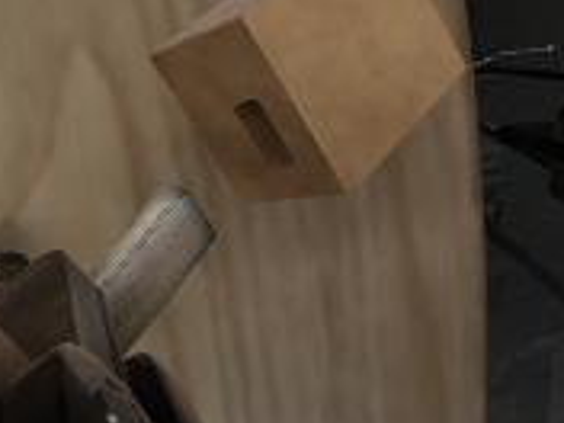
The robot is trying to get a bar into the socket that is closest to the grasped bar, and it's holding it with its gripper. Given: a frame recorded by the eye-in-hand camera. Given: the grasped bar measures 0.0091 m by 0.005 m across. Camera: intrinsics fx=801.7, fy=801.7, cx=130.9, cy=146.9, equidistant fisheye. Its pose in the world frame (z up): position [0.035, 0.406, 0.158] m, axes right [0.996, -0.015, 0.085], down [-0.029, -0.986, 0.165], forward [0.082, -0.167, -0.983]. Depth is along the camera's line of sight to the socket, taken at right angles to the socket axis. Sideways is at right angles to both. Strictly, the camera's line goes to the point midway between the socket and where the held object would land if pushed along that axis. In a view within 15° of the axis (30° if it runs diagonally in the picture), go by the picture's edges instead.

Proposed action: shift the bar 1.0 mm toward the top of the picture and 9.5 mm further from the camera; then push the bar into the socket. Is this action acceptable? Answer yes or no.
No. That move goes the wrong way. Tilt the bar's rear end 9 degrees toward the top of the picture, pivoting on its leading end. Roll it 11 degrees anticlockwise, as seen from its rear end. Shift the bar 1.0 mm toward the top of the picture and 9.5 mm nearer to the camera. Then push it straight in.
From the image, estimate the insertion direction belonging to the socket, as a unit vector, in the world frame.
[0.76, 0.47, -0.45]
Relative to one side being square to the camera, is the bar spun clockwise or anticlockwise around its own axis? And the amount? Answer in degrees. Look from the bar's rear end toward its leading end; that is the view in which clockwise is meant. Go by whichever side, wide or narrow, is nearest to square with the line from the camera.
Clockwise, 34 degrees
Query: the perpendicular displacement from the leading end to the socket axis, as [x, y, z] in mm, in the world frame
[1.3, 5.4, 7.8]
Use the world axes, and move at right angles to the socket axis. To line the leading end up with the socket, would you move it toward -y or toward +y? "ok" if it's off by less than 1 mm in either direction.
+y
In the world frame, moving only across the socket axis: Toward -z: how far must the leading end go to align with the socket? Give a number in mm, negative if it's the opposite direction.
-7.8
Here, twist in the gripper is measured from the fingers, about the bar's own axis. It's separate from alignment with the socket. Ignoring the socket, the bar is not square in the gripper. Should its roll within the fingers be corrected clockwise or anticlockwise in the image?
Anticlockwise
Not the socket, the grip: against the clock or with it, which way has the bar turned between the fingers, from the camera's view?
with
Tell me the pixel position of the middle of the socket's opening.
(263, 134)
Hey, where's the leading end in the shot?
(190, 209)
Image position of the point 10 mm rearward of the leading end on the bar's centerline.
(144, 266)
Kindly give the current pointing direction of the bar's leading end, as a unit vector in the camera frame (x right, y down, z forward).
[0.59, -0.67, 0.45]
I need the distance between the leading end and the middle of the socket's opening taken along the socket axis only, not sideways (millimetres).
9.9 mm
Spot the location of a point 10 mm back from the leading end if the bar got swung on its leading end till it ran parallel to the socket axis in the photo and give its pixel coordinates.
(135, 257)
